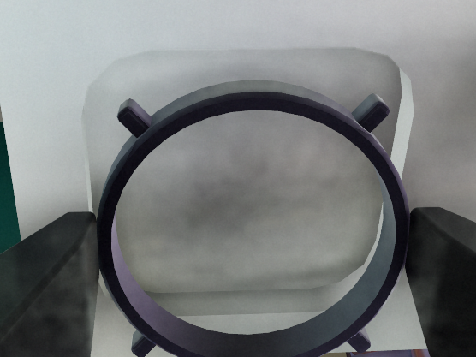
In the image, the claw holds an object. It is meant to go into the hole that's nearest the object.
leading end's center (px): x=249, y=221
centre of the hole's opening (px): x=245, y=194
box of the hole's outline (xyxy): [74, 43, 428, 319]
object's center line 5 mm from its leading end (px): x=252, y=237
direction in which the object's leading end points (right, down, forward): [-0.01, -0.37, 0.93]
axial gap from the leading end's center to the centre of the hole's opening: 6.0 mm
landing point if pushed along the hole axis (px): x=244, y=199
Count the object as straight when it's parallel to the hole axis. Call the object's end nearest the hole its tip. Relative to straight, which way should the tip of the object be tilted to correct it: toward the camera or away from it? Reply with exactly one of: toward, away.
toward
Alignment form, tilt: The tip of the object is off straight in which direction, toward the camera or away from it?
The tip is off straight by 10.8° away from the camera.
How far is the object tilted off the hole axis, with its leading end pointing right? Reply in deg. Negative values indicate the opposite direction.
0.6
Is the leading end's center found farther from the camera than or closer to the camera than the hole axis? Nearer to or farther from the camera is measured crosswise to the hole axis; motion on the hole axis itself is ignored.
farther
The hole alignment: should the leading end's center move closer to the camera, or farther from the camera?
closer
